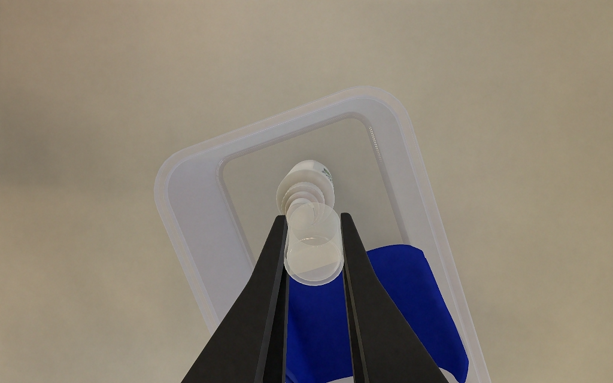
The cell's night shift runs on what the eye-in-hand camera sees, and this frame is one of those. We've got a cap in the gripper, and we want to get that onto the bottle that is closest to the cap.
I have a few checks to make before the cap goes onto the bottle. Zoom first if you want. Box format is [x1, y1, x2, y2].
[270, 180, 370, 280]
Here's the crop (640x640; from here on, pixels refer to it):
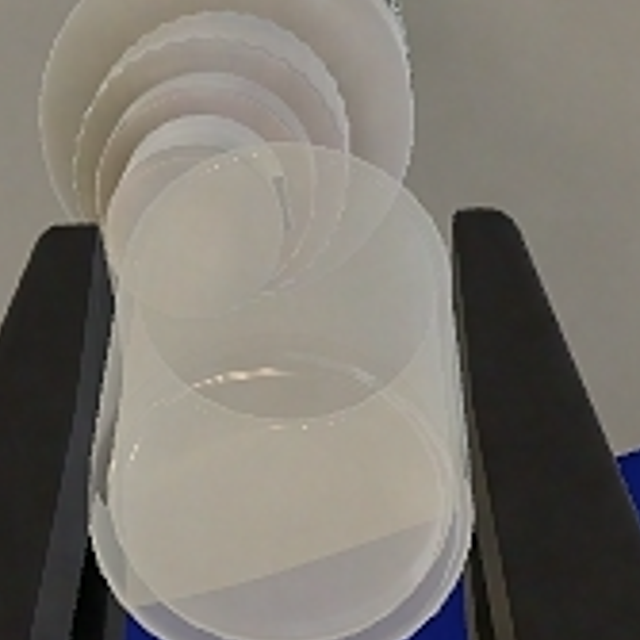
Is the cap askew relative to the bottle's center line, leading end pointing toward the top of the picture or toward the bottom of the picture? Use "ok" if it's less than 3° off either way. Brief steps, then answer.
Leading end at (285, 288)
20 mm back along its center line: (281, 458)
If it were straight, that would be at (276, 380)
The difference has a component of 81.2 px toward the bottom of the picture
At about 16.92 px/mm, that's 81.2 / 16.92 = 4.8 mm
Its rear end leans asin(4.8 / 20) = 14° that way, so its leading end points toward the top of the picture
=> Up
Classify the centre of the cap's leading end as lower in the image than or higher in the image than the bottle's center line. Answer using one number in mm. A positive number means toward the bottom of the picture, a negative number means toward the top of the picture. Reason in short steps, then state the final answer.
Leading end at (285, 288), bottle at (193, 235)
Gap along the axis ≈ 24.7 mm
Pushed straight on, it lands at (294, 204)
Its miss has a component of 32.7 px toward the top of the picture
Scale that way ≈ 12.9 px/mm
Offset = 32.7 / 12.9 = 2.5 mm
=> -2.5
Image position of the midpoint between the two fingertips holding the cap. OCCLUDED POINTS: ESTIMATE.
(279, 264)
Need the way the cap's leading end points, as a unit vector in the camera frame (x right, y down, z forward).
[0.03, -0.40, 0.92]
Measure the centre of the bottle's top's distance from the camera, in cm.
17.6 cm
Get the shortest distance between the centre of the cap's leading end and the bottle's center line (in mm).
8.1 mm
